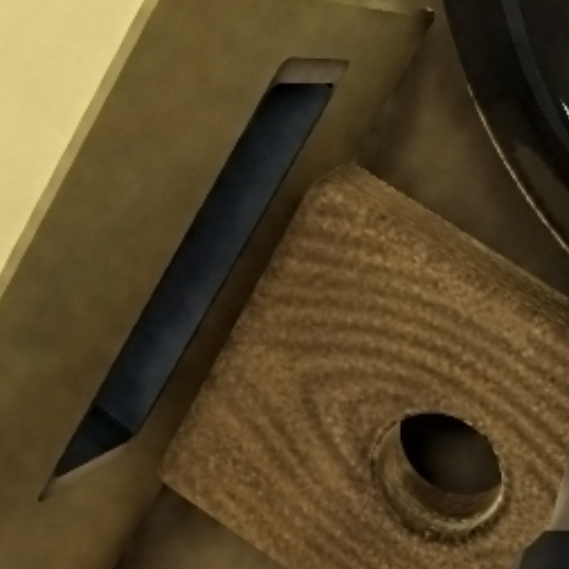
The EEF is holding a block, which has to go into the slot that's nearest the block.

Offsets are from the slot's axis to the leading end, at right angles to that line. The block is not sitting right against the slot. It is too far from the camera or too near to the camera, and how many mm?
Too far from the camera, by 11.2 mm.

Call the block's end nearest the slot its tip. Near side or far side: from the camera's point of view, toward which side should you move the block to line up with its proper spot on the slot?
Near side

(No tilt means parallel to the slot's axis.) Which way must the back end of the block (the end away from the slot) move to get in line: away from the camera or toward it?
Toward it

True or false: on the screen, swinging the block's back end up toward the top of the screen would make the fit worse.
True

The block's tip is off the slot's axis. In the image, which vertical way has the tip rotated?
Down

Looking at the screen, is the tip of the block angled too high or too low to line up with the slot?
Too low
